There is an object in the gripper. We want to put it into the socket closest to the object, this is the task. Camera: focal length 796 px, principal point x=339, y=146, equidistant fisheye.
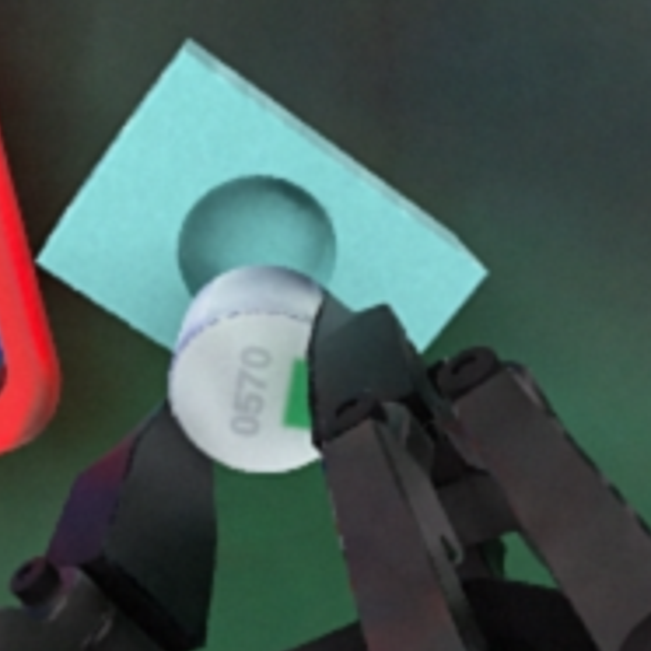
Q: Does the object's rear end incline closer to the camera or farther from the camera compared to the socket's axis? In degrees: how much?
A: closer, 3°
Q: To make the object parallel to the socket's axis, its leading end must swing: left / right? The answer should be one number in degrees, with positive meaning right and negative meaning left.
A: -6
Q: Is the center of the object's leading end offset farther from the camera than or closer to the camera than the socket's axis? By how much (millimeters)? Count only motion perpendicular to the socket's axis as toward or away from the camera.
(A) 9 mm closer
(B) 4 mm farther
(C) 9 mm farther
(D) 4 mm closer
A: C
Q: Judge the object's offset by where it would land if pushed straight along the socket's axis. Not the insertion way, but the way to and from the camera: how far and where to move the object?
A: 9 mm closer to the camera
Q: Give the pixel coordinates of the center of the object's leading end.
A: x=265, y=343
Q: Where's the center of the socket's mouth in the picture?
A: x=257, y=253
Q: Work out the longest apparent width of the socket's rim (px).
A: 160 px
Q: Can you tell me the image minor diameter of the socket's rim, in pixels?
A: 150 px
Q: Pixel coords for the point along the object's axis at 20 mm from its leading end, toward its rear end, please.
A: x=260, y=392
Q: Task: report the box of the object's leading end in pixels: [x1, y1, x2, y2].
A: [182, 263, 349, 416]
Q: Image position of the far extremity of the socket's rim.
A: x=268, y=325
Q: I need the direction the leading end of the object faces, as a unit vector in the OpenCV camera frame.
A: [-0.05, -0.18, 0.98]
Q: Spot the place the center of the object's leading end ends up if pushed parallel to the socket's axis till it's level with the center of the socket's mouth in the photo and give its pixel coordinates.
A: x=257, y=293
